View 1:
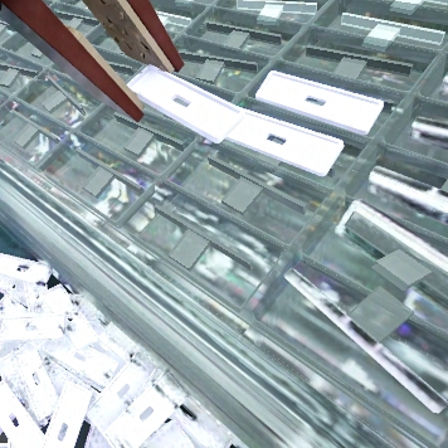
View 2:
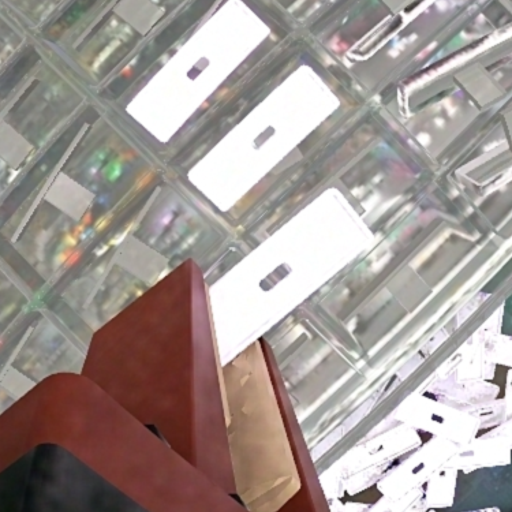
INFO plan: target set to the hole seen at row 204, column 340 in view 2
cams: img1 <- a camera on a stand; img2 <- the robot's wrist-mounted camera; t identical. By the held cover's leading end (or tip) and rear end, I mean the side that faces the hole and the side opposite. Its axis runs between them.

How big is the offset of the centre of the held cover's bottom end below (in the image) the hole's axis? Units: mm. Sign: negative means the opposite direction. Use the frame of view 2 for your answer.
13

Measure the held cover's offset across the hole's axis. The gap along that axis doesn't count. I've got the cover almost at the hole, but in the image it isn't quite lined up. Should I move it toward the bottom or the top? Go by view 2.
top

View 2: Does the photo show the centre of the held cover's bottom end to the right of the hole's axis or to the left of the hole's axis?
Left

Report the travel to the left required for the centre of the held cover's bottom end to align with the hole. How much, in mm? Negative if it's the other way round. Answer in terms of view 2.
-15

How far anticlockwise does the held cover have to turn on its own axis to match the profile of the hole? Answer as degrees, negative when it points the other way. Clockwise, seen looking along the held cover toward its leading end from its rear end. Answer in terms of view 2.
5

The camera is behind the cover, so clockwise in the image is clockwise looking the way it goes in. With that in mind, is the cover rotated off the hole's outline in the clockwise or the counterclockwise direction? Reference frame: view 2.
It's rotated off in the clockwise direction.

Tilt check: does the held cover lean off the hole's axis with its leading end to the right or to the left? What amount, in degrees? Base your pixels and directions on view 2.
Left, 5°

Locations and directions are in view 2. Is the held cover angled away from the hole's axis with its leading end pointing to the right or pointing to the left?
Left

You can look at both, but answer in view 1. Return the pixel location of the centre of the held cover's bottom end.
(181, 104)

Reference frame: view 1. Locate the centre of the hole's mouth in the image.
(241, 184)

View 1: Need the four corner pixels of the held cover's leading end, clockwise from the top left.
(125, 92), (151, 69), (247, 117), (218, 145)

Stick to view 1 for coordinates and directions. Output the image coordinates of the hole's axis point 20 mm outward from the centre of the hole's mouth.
(240, 141)

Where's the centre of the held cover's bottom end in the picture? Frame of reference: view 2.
(274, 276)

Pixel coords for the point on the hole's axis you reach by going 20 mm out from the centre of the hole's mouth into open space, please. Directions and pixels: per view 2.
(355, 203)

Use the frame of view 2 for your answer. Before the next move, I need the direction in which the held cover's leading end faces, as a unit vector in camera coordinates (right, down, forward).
[-0.08, -0.16, 0.98]

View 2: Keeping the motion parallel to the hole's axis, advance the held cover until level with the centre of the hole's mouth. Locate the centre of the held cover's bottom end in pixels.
(272, 263)

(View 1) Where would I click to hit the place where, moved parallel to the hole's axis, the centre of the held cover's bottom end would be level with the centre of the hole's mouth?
(189, 156)
